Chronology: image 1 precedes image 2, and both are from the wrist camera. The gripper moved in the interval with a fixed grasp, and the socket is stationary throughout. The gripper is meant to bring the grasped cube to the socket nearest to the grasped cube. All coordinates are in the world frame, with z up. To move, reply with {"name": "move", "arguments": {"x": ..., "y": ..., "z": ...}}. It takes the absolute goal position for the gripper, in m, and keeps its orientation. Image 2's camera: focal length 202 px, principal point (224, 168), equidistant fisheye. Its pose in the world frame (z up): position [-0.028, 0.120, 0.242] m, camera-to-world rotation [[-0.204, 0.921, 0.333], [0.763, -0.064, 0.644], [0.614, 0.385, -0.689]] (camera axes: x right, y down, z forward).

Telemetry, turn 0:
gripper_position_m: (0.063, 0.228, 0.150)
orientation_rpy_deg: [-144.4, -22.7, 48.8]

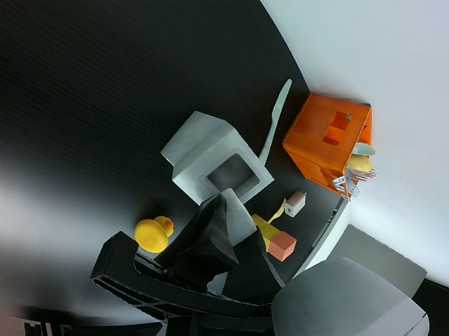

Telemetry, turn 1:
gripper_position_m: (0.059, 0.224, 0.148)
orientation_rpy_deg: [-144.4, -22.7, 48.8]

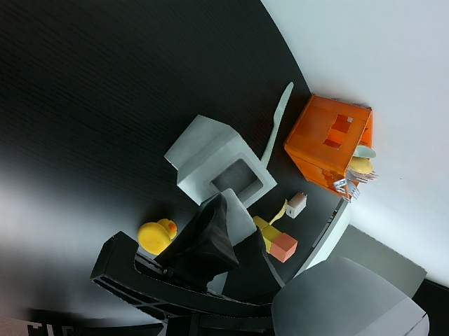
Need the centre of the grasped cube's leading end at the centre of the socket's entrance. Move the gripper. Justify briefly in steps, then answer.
Now at (0.059, 0.224, 0.148)
Move by (-0.021, 0.012, -0.003)
x: 0.059 - 0.021 = 0.038
y: 0.224 + 0.012 = 0.236
z: 0.148 - 0.003 = 0.145
So: {"name": "move", "arguments": {"x": 0.038, "y": 0.236, "z": 0.145}}
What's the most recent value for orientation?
[-144.4, -22.7, 48.8]
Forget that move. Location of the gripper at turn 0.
(0.063, 0.228, 0.150)
